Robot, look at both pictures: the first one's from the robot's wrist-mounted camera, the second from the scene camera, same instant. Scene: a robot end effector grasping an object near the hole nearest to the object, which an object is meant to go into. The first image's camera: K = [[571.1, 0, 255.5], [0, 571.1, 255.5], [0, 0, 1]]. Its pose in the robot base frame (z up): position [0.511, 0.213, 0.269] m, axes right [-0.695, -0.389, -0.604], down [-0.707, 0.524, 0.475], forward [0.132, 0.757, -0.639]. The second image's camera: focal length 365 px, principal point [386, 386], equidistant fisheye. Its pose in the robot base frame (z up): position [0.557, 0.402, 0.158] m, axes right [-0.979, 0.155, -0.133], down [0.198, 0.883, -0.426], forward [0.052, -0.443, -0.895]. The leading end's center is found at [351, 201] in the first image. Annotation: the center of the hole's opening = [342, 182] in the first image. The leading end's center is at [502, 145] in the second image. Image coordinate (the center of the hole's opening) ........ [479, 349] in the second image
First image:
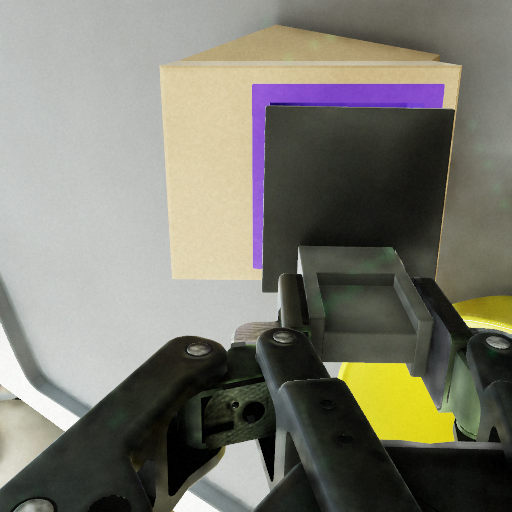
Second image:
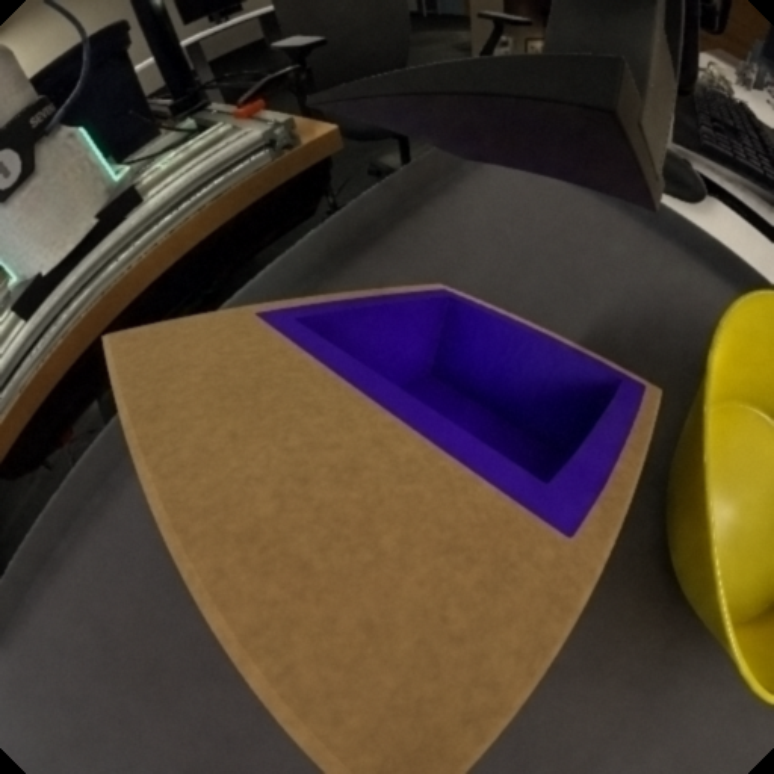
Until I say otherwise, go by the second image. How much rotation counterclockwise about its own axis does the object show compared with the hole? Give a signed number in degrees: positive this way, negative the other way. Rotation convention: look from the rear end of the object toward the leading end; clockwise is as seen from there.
-1
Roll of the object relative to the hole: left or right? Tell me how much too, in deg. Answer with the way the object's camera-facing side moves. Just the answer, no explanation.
1° left
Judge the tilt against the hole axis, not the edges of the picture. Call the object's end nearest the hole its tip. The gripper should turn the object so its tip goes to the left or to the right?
So the tip goes to the right.
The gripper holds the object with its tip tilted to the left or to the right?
The tip is tilted to the left.
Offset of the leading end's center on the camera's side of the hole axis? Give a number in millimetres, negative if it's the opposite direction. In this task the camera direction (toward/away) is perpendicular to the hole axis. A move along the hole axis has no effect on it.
0
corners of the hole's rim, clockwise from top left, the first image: [269, 102], [425, 102], [409, 256], [268, 254]
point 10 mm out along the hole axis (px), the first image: [345, 189]
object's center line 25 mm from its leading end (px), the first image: [363, 226]
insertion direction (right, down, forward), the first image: [0.03, -0.36, 0.93]
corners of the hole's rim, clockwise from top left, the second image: [293, 318], [448, 296], [624, 380], [549, 486]
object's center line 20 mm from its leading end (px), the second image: [521, 65]
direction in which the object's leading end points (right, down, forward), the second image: [-0.20, 0.84, 0.50]
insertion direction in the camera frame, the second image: [-0.16, 0.85, 0.50]
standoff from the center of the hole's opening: 46 mm
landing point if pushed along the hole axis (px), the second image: [456, 342]
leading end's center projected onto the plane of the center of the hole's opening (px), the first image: [337, 170]
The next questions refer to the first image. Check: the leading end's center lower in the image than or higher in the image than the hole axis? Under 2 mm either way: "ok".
higher
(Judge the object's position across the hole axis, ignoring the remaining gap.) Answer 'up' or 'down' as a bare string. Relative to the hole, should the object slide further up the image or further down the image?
down
